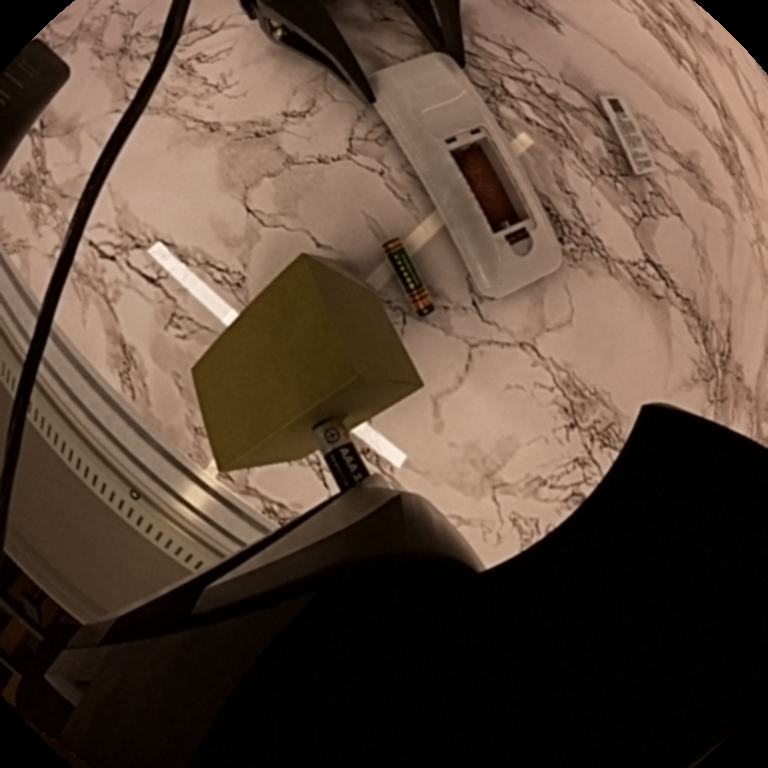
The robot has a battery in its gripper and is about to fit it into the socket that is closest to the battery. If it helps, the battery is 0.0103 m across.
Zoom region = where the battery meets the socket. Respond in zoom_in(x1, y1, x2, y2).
zoom_in(260, 380, 400, 520)
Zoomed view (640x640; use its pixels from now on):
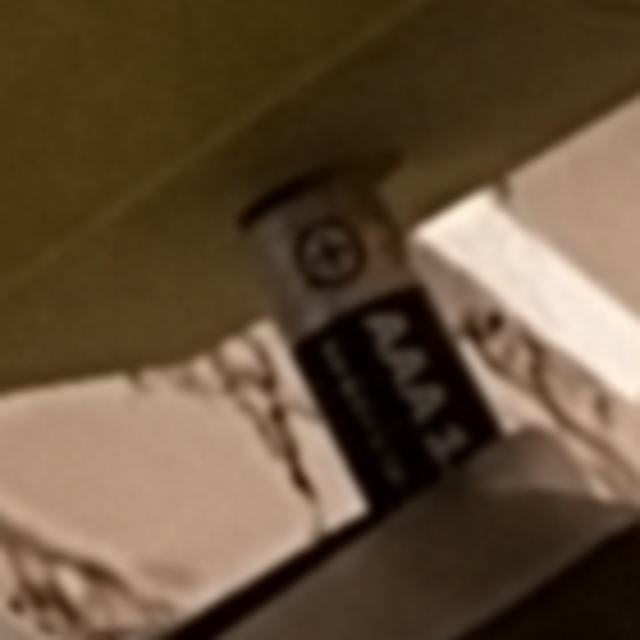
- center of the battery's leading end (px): (299, 202)
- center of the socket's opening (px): (321, 192)
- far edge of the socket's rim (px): (329, 211)
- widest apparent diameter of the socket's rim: 181 px
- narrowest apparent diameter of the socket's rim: 44 px
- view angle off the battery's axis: 73 deg
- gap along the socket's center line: 2.4 mm
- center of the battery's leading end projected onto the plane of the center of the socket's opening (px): (285, 170)
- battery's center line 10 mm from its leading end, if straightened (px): (358, 340)
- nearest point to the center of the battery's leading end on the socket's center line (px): (334, 222)
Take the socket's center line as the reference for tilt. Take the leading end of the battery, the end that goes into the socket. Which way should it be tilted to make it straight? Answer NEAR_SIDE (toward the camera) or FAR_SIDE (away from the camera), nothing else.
NEAR_SIDE
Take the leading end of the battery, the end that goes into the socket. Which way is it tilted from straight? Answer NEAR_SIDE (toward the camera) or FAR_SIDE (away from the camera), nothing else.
FAR_SIDE
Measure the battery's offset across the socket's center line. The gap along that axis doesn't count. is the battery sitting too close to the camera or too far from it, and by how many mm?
too close to the camera, 9.2 mm
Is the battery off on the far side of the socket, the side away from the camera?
No
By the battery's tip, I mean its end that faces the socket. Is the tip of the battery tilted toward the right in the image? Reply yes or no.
no
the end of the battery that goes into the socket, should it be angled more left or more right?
right
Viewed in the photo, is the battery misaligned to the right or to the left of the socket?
Left
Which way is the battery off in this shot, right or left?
It's off to the left.
